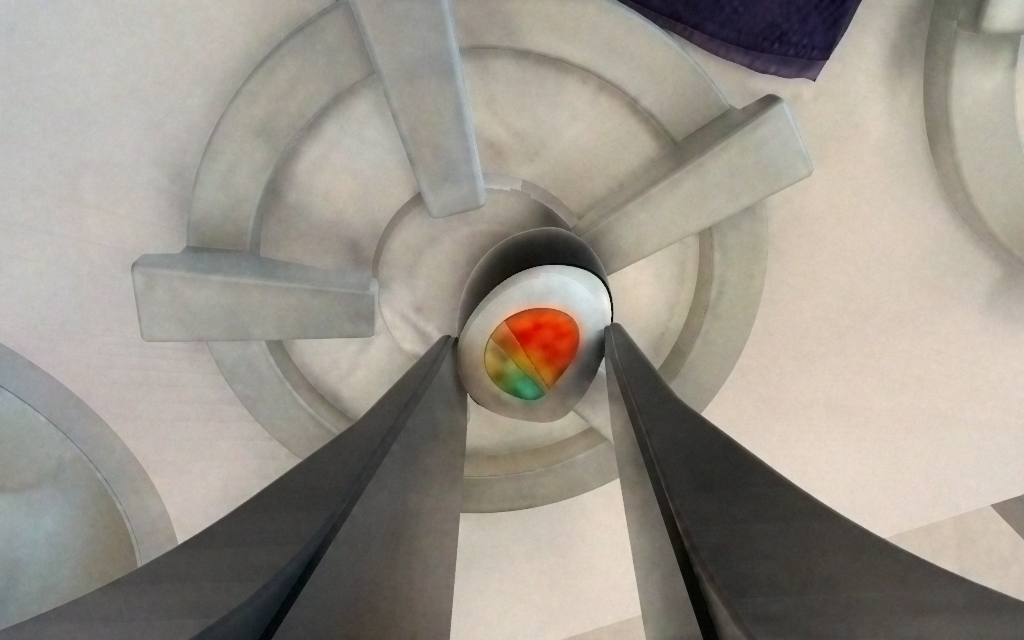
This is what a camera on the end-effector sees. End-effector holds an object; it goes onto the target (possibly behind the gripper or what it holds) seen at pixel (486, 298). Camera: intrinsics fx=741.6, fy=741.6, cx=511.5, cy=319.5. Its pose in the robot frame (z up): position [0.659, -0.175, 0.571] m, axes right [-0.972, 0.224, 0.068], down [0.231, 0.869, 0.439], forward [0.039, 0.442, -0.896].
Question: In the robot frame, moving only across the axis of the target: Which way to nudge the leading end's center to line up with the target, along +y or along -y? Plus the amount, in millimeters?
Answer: +y, 2.0 mm
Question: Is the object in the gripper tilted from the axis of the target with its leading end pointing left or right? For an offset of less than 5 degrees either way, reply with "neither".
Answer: neither
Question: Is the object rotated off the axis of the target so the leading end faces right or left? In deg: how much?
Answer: right, 1 degree
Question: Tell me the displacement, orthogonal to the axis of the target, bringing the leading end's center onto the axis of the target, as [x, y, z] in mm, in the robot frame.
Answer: [9.7, 2.0, 0.0]
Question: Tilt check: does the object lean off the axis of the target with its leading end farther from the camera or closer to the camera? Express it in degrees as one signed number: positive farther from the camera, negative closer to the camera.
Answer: 5
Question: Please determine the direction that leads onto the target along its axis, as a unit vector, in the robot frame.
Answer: [0.00, 0.00, -1.00]
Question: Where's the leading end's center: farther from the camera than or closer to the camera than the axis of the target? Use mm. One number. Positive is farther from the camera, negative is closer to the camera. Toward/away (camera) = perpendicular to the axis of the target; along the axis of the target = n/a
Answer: -2.9
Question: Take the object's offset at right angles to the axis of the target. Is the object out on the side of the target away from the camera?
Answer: No
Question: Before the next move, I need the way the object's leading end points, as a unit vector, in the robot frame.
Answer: [-0.01, 0.09, -1.00]
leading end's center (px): (532, 305)
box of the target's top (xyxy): [405, 222, 565, 368]
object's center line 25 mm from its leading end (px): (541, 356)
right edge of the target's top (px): (565, 286)
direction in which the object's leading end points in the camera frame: [-0.03, -0.36, 0.93]
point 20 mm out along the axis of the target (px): (489, 341)
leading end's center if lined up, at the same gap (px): (488, 325)
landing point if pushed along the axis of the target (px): (526, 280)
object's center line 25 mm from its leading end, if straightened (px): (545, 367)
